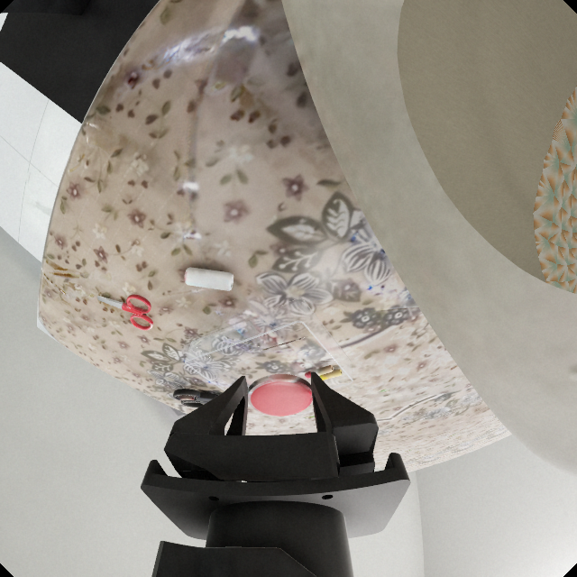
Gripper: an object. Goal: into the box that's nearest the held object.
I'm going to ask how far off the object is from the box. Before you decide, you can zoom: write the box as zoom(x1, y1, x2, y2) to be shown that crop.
zoom(140, 210, 500, 570)
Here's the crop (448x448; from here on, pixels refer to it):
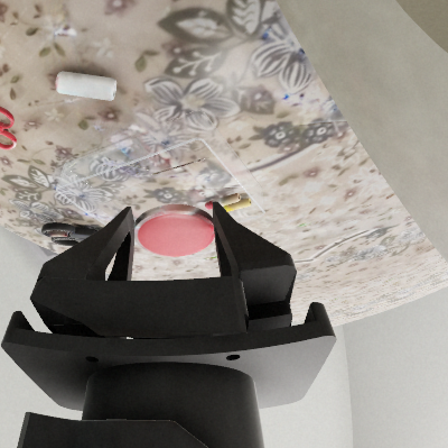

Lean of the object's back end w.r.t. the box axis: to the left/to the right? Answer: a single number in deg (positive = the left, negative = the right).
-4.5

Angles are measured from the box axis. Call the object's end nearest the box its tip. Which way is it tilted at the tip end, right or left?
left

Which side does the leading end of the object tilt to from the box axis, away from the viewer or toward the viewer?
away

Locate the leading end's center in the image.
(174, 228)

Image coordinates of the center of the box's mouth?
(160, 205)

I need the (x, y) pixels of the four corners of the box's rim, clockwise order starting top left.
(55, 189), (199, 138), (265, 214), (136, 244)

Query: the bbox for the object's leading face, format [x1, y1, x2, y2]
[133, 202, 215, 250]

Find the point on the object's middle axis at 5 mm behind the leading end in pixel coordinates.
(174, 235)

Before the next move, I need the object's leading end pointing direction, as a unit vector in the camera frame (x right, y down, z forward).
[-0.05, -0.53, 0.84]

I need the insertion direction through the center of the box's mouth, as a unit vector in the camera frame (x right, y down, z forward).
[0.04, -0.66, 0.75]

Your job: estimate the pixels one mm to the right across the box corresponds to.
1.7

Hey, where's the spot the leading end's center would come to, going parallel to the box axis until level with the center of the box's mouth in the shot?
(176, 206)
